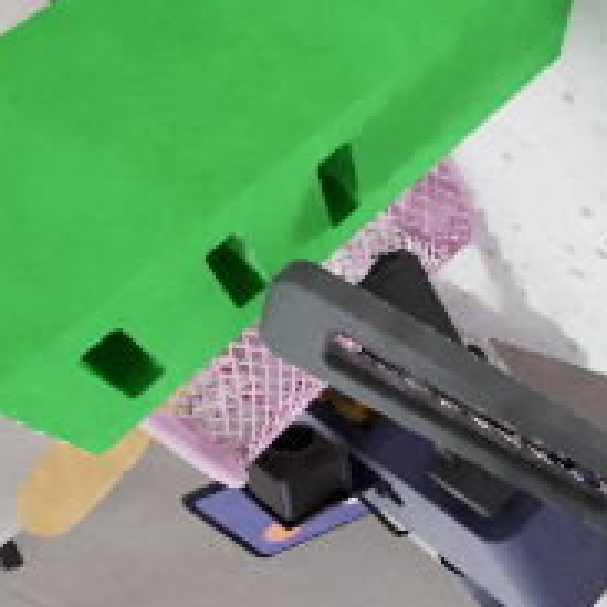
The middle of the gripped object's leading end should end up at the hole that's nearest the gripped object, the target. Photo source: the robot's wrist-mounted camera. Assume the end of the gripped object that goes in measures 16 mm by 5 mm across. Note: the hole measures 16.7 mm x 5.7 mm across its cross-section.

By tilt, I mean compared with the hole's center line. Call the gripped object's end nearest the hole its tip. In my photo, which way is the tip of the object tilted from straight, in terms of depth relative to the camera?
Toward the camera

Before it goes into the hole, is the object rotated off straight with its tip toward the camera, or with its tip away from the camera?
It's rotated with its tip toward the camera.

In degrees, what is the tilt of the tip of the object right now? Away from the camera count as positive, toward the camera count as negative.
-9.6°

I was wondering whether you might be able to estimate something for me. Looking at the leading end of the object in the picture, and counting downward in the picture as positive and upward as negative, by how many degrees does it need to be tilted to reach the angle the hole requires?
-12.2°
